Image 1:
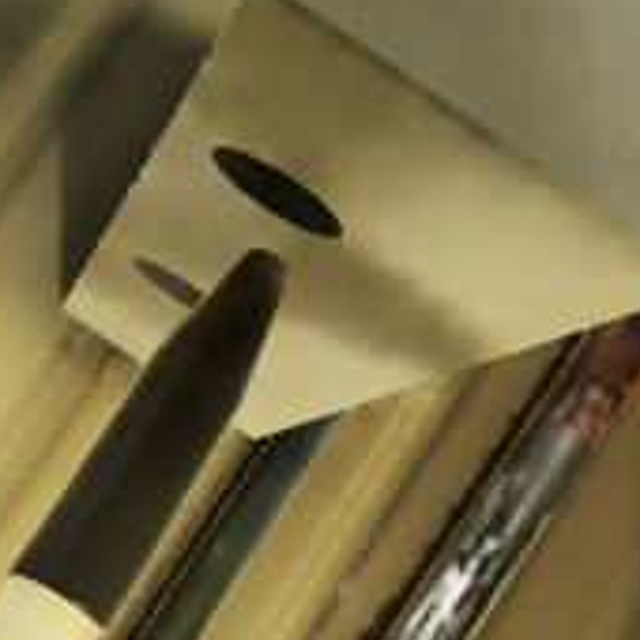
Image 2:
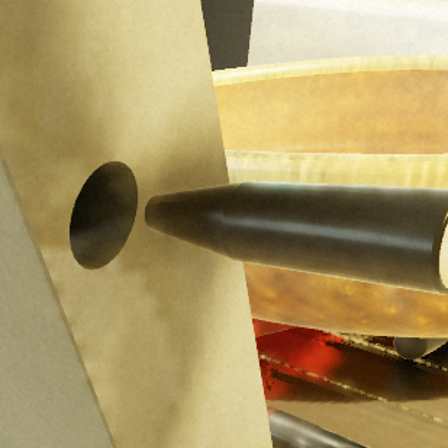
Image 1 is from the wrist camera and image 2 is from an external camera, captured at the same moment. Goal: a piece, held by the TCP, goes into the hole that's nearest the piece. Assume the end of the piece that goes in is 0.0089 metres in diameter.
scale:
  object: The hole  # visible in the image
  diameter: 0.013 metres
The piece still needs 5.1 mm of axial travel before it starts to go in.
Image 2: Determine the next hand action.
Swing the piece's back end 7° toward the bottom of the picture and 7° to the far side, pivoting on its leading end. Move the piece 1.9 mm toward the bottom of the picture and 2.0 mm to the near side. Then push it straight in.
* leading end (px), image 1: (270, 260)
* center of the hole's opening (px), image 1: (276, 192)
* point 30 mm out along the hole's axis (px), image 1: (79, 491)
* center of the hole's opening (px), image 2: (104, 216)
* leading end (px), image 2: (153, 212)
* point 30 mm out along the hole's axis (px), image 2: (350, 283)
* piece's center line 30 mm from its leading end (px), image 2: (415, 238)
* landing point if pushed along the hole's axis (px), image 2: (118, 203)
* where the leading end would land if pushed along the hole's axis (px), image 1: (302, 211)
